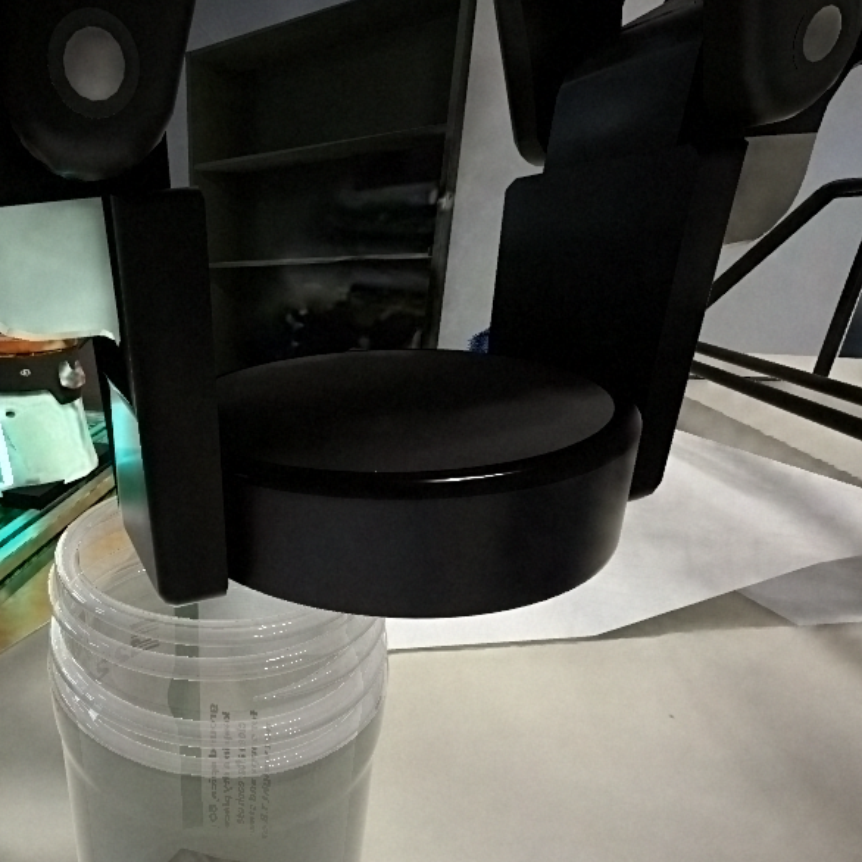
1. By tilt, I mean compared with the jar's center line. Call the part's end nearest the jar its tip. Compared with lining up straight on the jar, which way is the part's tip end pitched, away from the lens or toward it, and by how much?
Away from the lens, 3°
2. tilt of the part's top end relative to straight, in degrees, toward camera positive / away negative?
+3°
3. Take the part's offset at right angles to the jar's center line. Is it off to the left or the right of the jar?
right
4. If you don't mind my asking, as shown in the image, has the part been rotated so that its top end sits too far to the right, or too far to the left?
Its top end sits 4° too far to the left.
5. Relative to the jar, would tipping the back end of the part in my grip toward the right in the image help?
Yes
